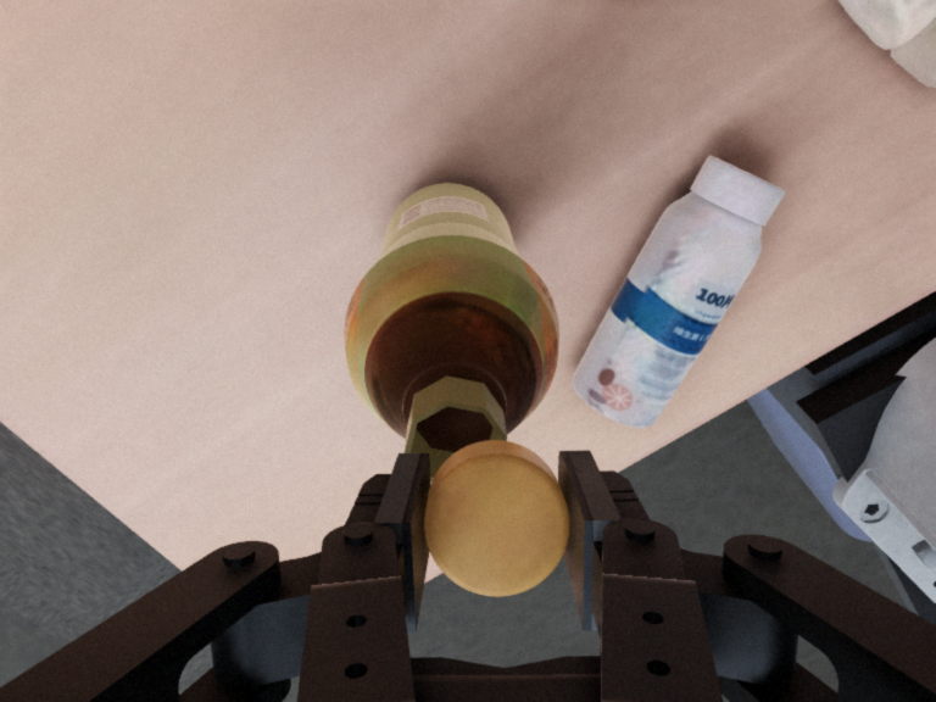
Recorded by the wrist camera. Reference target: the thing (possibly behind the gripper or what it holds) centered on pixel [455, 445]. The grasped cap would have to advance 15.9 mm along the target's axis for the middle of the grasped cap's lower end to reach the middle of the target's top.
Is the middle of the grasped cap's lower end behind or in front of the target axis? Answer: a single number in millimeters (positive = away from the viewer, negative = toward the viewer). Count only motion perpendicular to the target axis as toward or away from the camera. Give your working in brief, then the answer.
Leading end at x=494, y=505, target at x=455, y=445
Gap along the axis ≈ 15.9 mm
Pushed straight on, it lands at x=490, y=465
Its miss has a component of 21.4 px away from the viewer
Scale that way ≈ 3.35 px/mm
Offset = 21.4 / 3.35 = 6.4 mm
=> 6.4
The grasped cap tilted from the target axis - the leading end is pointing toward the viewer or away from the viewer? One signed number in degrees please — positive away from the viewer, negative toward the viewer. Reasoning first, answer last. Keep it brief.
If it were straight, the grasped cap would be seen about 39° from end-on
It's seen about 16° from end-on
Its rear end leans 39 - 16 = 23° toward the viewer, so its leading end points away from the viewer
=> 23
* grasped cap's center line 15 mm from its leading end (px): x=496, y=525
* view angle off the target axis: 34 degrees
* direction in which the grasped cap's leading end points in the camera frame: [0.02, -0.06, 1.00]
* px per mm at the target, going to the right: 4.0
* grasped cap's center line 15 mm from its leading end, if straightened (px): x=499, y=551
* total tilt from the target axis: 23 degrees
